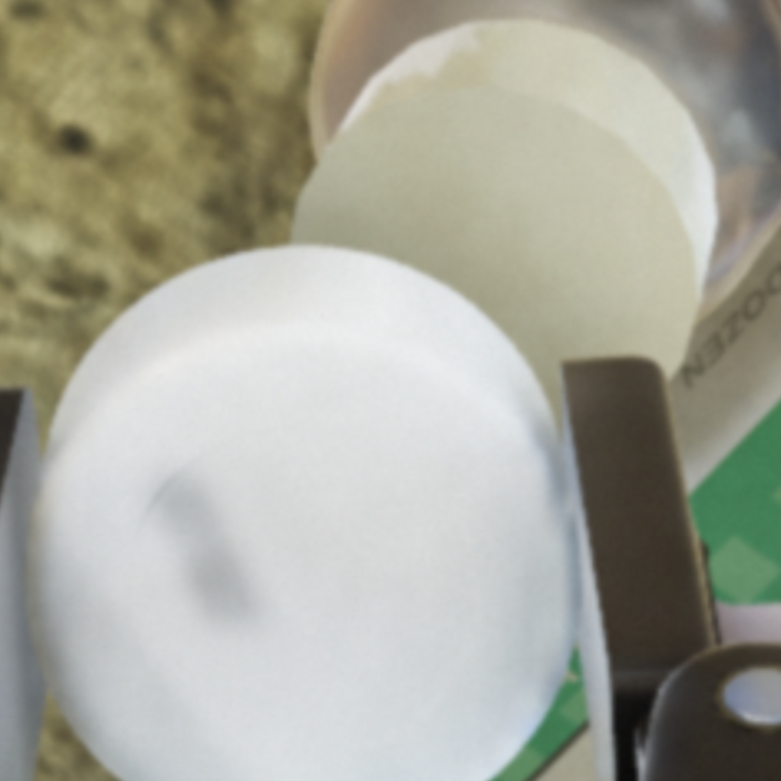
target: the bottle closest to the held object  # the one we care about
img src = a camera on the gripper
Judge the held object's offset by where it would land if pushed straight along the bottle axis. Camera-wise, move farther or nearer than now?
Nearer

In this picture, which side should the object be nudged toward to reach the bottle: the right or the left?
It should be nudged toward the right.

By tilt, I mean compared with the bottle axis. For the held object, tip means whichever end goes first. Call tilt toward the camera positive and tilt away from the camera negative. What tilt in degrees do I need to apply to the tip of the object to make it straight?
+17°

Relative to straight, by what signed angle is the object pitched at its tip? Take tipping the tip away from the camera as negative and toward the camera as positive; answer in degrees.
-17°

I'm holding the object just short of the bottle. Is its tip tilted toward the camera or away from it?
Away from the camera.

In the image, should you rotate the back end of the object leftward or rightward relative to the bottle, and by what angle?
Leftward, 9°
